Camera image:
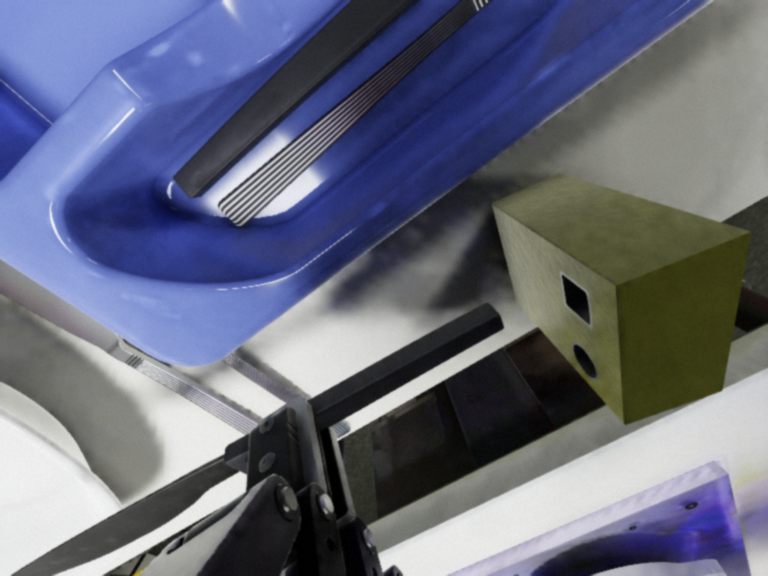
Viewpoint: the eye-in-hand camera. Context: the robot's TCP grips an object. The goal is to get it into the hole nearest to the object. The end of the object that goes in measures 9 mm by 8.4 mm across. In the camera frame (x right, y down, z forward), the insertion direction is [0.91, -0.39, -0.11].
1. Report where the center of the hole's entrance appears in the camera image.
(575, 299)
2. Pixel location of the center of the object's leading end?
(496, 314)
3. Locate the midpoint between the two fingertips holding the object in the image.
(295, 427)
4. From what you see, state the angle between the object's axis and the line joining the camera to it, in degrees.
78°
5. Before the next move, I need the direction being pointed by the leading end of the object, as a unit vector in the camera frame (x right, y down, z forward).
[0.87, -0.50, -0.04]
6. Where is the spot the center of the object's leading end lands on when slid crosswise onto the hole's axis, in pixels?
(506, 327)
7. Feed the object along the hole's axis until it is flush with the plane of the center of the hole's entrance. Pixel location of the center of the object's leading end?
(561, 288)
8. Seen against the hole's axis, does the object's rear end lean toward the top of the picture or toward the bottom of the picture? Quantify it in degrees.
down, 7°
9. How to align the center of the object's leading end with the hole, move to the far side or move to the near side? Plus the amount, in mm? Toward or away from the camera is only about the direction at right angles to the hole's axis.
near side, 6.7 mm
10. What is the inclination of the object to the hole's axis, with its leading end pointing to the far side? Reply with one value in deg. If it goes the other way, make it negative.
2
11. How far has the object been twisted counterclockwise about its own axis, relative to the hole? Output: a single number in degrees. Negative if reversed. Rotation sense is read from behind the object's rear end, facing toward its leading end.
-7
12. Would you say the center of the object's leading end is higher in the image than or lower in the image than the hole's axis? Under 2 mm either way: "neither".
higher
